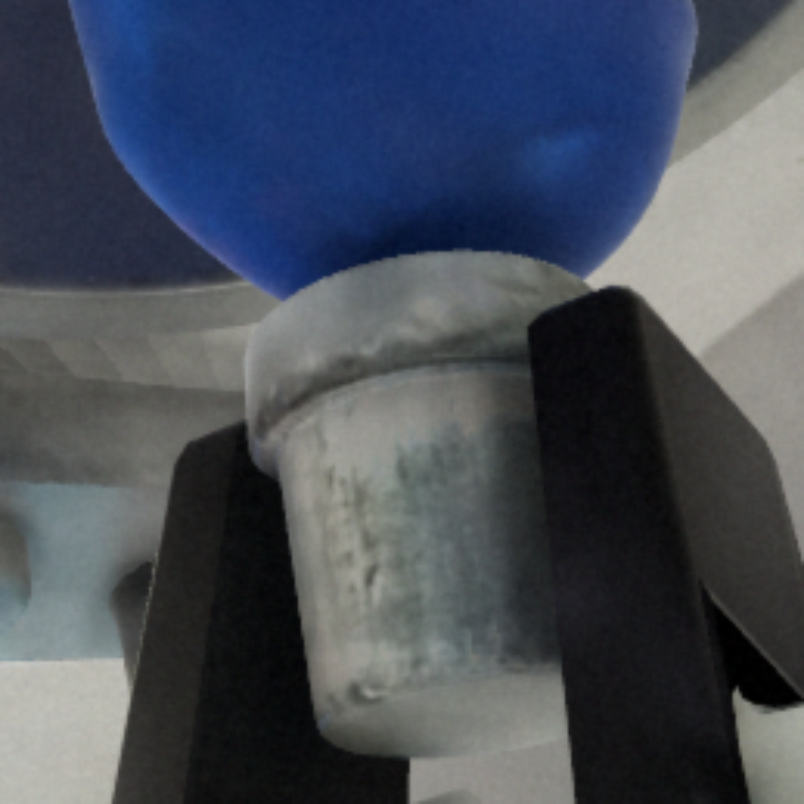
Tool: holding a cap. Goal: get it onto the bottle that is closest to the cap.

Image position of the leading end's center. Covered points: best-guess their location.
(426, 343)
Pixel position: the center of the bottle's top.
(461, 278)
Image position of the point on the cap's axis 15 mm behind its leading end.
(456, 559)
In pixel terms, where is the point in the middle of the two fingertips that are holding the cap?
(467, 448)
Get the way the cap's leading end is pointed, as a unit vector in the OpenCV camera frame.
[-0.09, -0.76, 0.64]
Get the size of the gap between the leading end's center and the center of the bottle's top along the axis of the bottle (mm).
3.0
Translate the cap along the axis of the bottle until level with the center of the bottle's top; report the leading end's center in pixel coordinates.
(414, 307)
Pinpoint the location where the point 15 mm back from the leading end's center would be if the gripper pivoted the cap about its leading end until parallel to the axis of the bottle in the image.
(492, 549)
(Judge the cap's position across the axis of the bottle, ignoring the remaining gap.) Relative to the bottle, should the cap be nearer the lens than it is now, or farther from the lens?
Nearer
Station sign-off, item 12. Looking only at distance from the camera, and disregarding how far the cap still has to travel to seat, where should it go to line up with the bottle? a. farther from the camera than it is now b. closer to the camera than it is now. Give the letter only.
b
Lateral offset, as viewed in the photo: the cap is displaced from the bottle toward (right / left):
Left
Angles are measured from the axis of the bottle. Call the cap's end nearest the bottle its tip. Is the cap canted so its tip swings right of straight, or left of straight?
Right
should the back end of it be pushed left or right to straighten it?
right
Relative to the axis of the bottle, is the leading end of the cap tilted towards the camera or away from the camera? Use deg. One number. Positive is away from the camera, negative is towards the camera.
-1
